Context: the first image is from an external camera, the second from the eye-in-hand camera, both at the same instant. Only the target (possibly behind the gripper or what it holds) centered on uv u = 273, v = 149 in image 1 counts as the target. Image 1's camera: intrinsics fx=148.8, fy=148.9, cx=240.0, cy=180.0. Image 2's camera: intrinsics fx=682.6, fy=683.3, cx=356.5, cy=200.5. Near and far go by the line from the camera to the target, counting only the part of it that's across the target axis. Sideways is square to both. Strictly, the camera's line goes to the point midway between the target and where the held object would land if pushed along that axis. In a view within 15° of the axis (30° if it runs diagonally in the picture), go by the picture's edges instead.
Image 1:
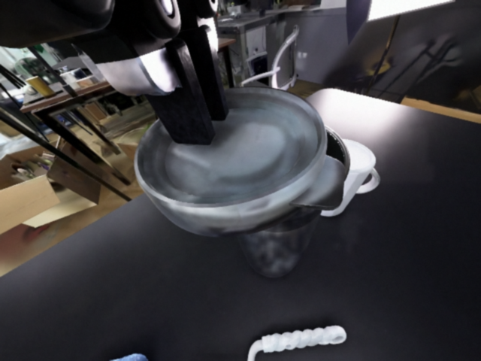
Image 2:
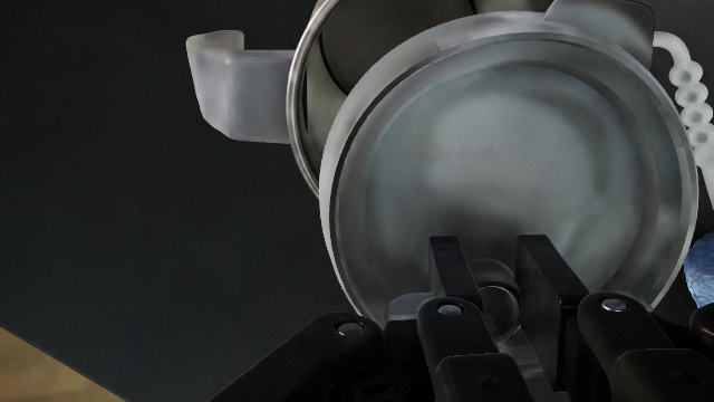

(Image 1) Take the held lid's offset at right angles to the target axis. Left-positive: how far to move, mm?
-24.4 mm
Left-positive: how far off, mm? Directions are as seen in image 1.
24.4 mm
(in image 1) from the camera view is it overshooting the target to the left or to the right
to the left
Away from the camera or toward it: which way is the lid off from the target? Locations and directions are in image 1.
toward
